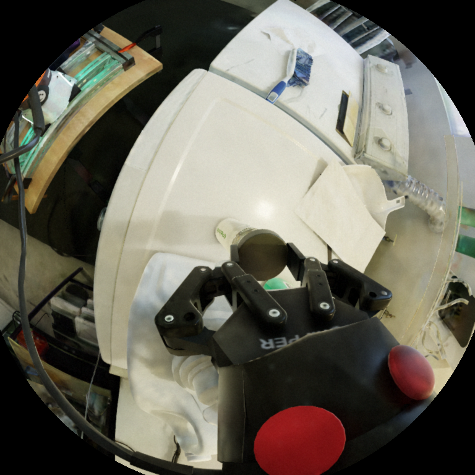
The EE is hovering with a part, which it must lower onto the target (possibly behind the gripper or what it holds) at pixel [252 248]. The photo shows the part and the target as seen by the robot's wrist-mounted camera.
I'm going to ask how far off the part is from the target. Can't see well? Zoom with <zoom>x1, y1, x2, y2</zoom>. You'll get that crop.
<zoom>210, 170, 320, 280</zoom>
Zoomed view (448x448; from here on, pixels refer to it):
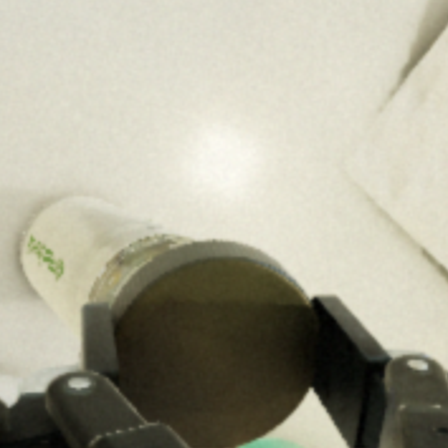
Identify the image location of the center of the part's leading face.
(207, 338)
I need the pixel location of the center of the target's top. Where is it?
(172, 320)
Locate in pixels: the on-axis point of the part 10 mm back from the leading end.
(216, 356)
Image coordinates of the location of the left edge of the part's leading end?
(103, 339)
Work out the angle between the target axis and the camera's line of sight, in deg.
28°
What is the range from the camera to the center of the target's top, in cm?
20.0 cm
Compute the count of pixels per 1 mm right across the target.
3.3
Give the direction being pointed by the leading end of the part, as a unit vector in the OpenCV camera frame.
[-0.08, -0.33, 0.94]
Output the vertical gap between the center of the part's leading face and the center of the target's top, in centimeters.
2.6 cm
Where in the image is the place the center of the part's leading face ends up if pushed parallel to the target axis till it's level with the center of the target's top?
(167, 310)
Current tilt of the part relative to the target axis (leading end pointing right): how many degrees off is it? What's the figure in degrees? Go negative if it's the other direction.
+13
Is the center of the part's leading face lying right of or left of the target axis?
Left
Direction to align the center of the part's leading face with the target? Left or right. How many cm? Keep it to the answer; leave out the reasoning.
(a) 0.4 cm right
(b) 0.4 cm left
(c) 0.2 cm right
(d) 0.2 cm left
c
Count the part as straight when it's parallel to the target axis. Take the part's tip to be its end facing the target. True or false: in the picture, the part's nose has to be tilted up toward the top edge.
False
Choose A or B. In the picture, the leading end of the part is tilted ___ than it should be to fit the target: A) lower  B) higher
B
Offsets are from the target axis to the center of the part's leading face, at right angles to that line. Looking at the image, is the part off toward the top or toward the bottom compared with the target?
It's off toward the top of the image.
